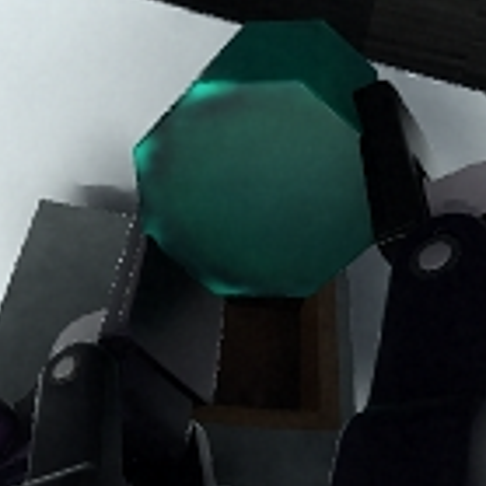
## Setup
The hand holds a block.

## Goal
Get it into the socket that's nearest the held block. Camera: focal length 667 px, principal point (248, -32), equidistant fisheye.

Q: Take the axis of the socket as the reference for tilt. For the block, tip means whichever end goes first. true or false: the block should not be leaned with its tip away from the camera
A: false

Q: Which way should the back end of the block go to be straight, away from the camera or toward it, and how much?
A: Toward the camera, 17.2 degrees.

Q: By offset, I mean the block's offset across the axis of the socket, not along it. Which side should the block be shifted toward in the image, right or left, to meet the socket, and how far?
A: Left, 3.7 mm

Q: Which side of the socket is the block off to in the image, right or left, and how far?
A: Right, 3.7 mm

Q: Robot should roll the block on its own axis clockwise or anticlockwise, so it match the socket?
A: anticlockwise

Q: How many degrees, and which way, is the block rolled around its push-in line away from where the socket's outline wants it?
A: 8.1° clockwise.

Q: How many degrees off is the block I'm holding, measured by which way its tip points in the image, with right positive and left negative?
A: 16.1°
